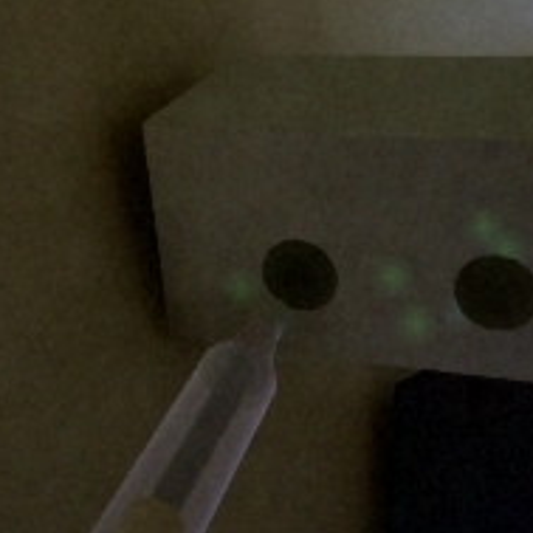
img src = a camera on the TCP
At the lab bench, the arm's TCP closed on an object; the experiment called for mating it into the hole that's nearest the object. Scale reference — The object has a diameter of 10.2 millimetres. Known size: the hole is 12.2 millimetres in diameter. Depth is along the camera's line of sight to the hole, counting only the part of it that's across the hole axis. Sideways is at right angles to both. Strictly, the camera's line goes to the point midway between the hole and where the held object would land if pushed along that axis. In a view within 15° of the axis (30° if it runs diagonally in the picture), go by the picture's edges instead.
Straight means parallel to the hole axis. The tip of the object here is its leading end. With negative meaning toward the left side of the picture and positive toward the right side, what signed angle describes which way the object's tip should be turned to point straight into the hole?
+2.9°
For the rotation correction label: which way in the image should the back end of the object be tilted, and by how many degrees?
Left, 2.9°
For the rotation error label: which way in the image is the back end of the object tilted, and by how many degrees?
Right, 2.9°
